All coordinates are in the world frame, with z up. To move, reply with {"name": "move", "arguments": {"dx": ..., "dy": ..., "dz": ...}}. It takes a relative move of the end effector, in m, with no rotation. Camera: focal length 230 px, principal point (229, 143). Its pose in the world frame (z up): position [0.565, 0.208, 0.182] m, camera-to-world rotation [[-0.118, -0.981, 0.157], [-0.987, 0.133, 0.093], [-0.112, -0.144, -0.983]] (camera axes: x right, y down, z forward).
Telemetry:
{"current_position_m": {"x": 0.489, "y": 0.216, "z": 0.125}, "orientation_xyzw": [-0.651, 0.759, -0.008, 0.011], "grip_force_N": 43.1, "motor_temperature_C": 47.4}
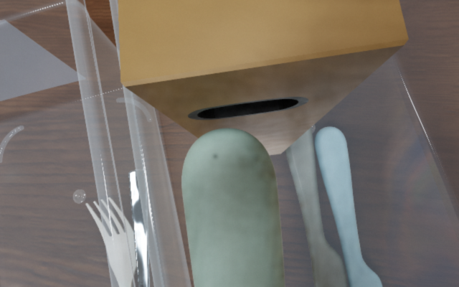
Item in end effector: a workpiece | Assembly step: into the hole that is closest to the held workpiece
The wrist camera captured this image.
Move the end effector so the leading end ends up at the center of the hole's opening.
{"name": "move", "arguments": {"dx": 0.003, "dy": -0.007, "dz": 0.004}}

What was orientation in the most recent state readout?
[-0.651, 0.759, -0.008, 0.011]
